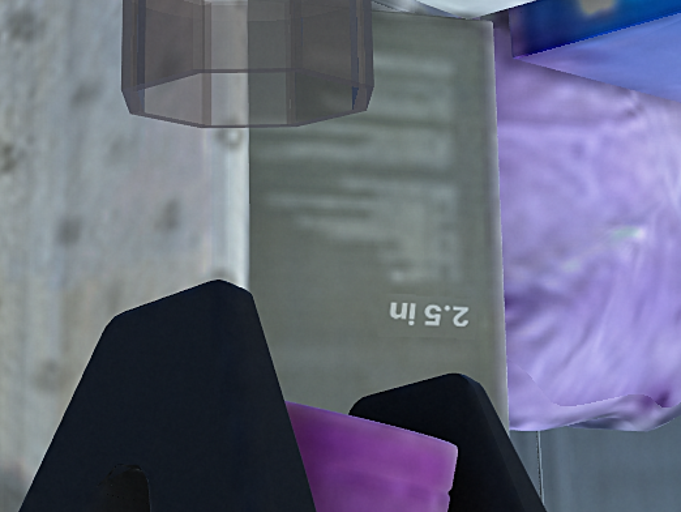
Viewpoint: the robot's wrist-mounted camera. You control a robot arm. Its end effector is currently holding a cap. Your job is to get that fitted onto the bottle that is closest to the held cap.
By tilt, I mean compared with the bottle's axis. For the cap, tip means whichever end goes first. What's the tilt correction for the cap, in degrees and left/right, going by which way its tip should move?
13° left
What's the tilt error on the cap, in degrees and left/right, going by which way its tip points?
13° right
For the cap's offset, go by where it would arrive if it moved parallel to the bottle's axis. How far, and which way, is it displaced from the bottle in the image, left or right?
3.6 mm right
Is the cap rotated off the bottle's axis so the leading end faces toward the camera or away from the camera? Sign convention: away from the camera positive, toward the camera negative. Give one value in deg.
+1
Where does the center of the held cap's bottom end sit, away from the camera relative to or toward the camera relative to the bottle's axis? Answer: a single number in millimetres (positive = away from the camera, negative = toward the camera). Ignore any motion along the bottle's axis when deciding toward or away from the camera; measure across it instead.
-0.5
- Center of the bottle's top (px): [248, 100]
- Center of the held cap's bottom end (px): [291, 410]
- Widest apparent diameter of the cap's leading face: 341 px
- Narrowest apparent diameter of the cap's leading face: 18 px
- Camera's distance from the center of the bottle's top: 13.7 cm
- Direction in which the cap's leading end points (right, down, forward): [0.20, -0.93, 0.31]
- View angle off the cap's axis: 87°
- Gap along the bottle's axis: 28.5 mm
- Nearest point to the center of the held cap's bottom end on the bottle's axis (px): [251, 412]
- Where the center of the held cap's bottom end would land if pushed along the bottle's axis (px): [286, 98]
